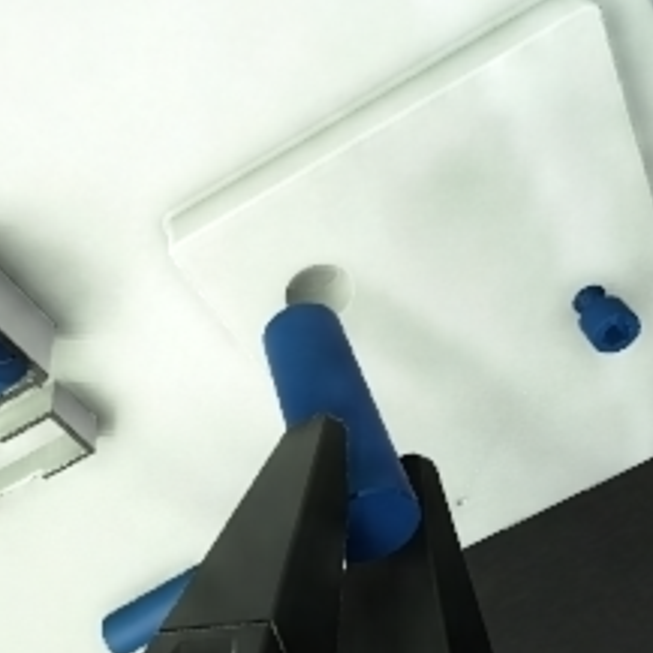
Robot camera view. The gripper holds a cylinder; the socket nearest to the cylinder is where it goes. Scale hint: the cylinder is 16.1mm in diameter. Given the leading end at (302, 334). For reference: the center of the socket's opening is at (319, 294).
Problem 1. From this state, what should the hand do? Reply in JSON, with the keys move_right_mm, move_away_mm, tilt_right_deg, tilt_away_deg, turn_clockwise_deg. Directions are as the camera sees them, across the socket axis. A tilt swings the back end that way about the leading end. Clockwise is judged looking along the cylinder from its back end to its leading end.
{"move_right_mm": 6.4, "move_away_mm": 15.1, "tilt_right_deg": -2, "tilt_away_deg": 1, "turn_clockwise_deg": 0}
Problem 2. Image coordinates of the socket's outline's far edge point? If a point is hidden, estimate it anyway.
(328, 320)
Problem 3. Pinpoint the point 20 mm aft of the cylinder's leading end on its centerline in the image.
(325, 400)
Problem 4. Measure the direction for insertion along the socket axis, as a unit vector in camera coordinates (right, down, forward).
[-0.17, -0.57, 0.80]
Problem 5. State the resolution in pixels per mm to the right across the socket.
4.1
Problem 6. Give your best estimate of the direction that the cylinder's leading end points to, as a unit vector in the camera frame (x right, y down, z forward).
[-0.20, -0.55, 0.81]
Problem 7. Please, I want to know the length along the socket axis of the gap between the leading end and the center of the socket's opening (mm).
31
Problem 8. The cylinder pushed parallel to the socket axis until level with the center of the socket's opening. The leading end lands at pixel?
(277, 252)
